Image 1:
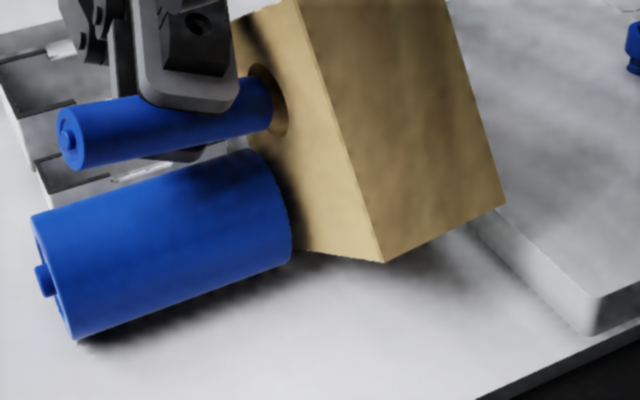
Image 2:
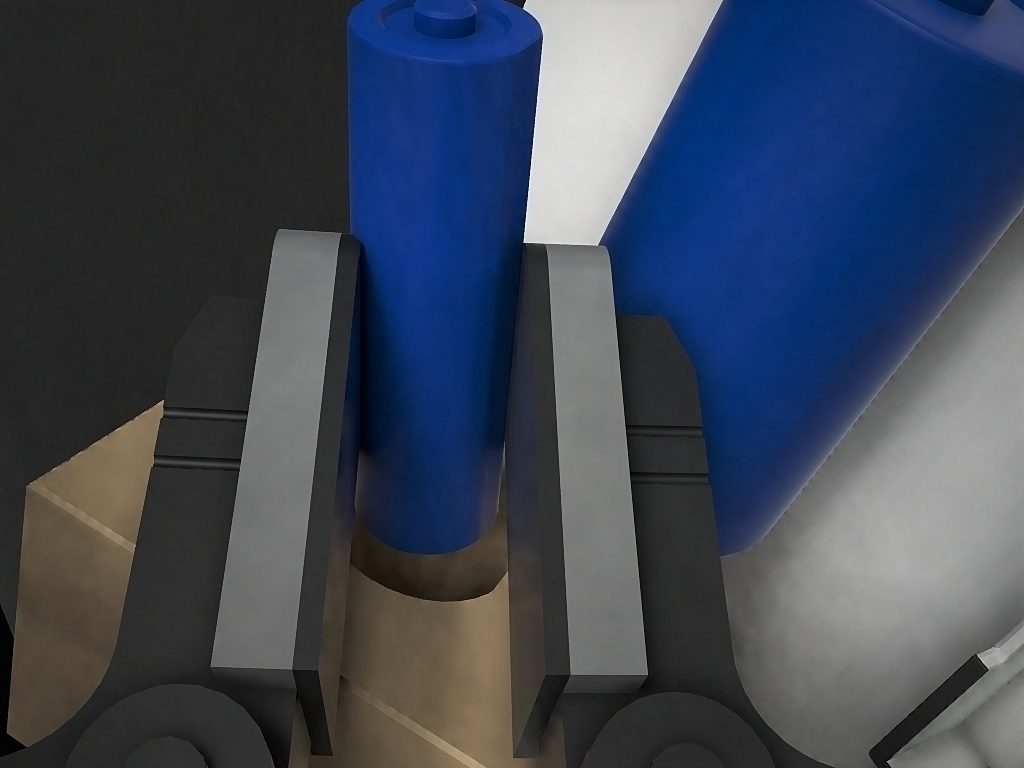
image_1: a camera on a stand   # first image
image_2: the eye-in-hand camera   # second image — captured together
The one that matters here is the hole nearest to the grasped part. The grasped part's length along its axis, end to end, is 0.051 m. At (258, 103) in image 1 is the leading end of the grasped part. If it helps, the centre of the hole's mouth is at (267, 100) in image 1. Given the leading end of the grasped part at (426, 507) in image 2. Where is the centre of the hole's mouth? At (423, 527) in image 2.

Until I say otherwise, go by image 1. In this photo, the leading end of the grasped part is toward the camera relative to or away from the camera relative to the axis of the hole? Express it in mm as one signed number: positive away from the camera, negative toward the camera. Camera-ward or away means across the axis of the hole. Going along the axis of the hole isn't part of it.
-0.3
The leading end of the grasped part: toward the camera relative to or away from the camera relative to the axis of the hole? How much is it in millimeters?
Toward, 0.3 mm
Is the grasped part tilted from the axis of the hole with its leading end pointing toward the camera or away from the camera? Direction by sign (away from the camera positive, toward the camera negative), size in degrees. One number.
10.7
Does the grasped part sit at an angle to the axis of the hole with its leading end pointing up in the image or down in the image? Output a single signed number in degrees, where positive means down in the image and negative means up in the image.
8.0
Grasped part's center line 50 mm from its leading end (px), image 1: (68, 140)
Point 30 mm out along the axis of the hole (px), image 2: (510, 282)
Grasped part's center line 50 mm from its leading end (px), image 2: (445, 16)
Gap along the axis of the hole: 2.8 mm
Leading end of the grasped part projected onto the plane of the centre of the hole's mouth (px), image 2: (419, 527)
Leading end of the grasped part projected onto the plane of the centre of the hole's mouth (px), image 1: (267, 99)
